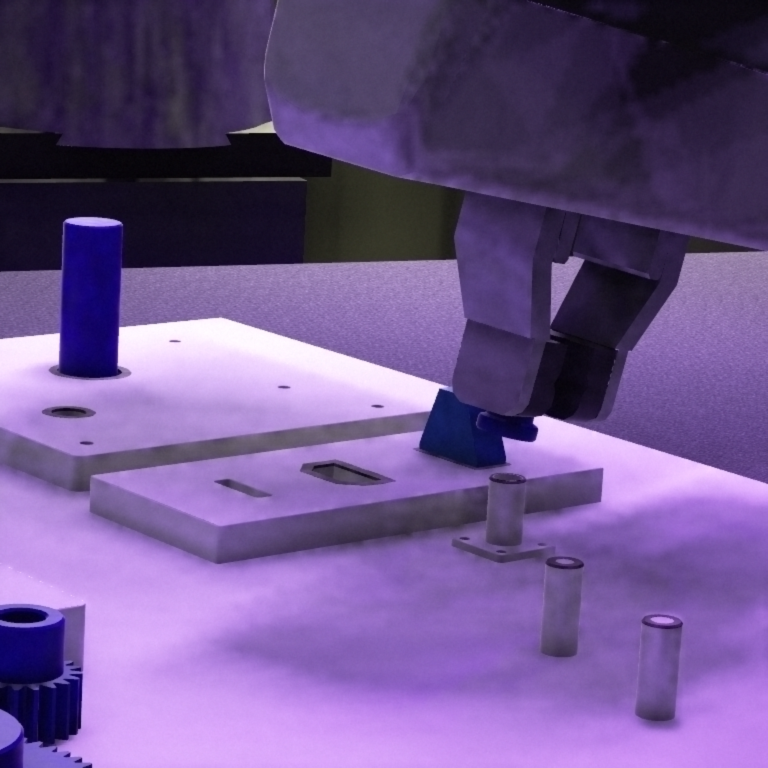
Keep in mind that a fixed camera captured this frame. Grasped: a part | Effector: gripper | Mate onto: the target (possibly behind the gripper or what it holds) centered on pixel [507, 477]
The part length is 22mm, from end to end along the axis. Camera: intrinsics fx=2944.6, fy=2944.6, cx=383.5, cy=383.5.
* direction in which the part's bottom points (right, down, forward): [-0.24, 0.96, 0.10]
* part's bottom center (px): (505, 434)
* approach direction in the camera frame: [-0.06, 0.98, 0.21]
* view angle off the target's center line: 76°
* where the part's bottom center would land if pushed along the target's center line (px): (502, 478)
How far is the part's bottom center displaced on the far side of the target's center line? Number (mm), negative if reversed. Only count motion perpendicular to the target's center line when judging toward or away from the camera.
-1.7
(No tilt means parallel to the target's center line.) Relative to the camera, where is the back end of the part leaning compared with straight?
Away from the camera
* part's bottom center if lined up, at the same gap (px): (510, 432)
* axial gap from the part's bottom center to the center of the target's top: 10.2 mm
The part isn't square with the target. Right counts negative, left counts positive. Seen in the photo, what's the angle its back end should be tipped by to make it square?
10°
